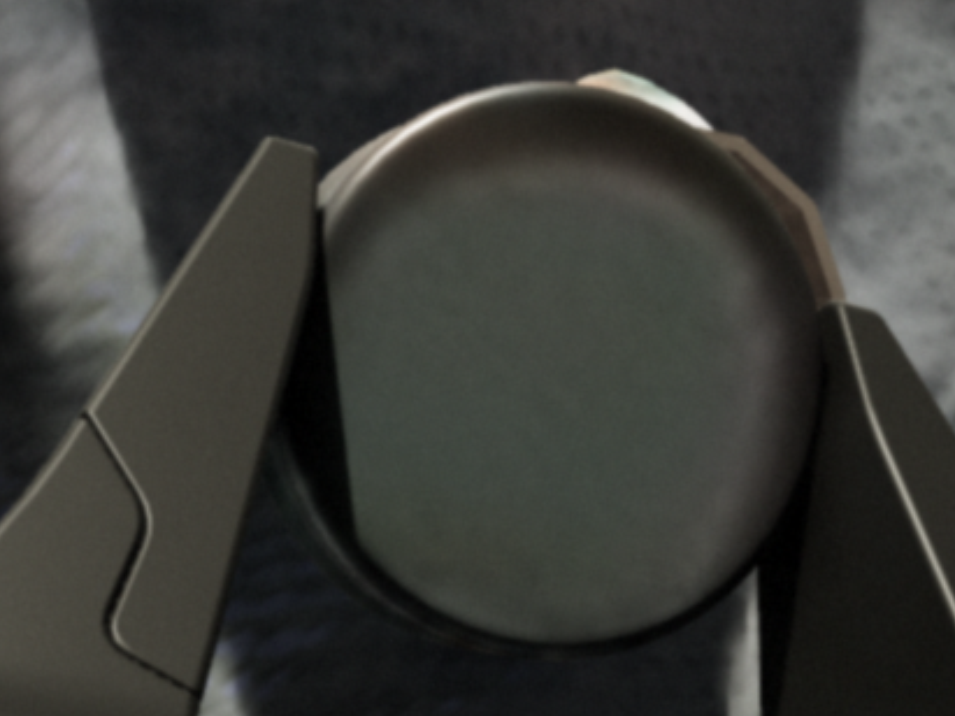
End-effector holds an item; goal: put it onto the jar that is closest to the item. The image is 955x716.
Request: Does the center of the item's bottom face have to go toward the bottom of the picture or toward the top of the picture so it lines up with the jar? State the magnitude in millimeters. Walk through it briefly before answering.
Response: Leading end at (514, 373), jar at (661, 306)
Gap along the axis ≈ 30.7 mm
Pushed straight on, it lands at (470, 371)
Its miss has a component of 64.8 px toward the bottom of the picture
Scale that way ≈ 10.75 px/mm
Offset = 64.8 / 10.75 = 6.0 mm
So: up, 6.0 mm
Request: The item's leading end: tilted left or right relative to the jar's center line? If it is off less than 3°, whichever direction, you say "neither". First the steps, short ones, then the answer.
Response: Leading end at (514, 373)
10 mm back along its center line: (556, 366)
If it were straight, that would be at (532, 374)
The difference has a component of 24.9 px right
At about 13.59 px/mm, that's 24.9 / 13.59 = 1.8 mm
Its tail end leans asin(1.8 / 10) = 10° that way, so its leading end points left
So: left
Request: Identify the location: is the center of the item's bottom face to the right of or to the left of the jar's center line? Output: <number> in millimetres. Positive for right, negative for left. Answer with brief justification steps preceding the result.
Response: Leading end at (514, 373), jar at (661, 306)
Gap along the axis ≈ 30.7 mm
Pushed straight on, it lands at (470, 371)
Its miss has a component of 191.8 px left
Scale that way ≈ 10.57 px/mm
Offset = 191.8 / 10.57 = 18.1 mm
So: -18.1
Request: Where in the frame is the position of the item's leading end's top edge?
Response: (510, 105)
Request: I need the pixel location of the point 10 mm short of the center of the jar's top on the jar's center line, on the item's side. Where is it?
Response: (684, 303)
